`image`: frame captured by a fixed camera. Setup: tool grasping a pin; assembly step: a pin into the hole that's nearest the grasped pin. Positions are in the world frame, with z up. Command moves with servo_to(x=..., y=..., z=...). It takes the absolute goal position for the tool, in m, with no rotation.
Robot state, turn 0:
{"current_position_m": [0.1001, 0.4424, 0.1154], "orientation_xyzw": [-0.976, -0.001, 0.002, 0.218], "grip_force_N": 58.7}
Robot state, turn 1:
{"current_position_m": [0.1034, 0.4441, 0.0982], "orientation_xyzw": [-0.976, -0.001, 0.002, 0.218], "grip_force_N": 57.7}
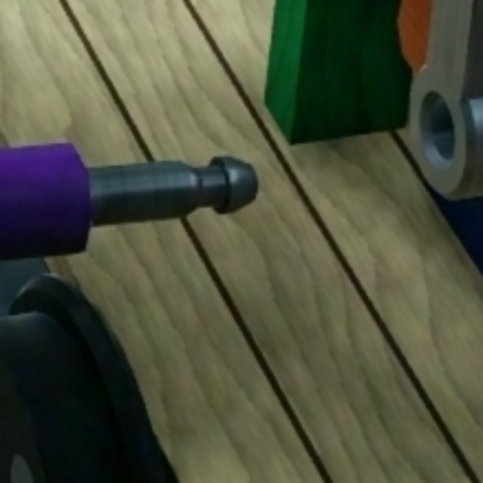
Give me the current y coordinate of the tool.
0.4441
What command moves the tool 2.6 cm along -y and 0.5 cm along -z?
servo_to(x=0.1034, y=0.4181, z=0.0932)
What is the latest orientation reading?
[-0.976, -0.001, 0.002, 0.218]
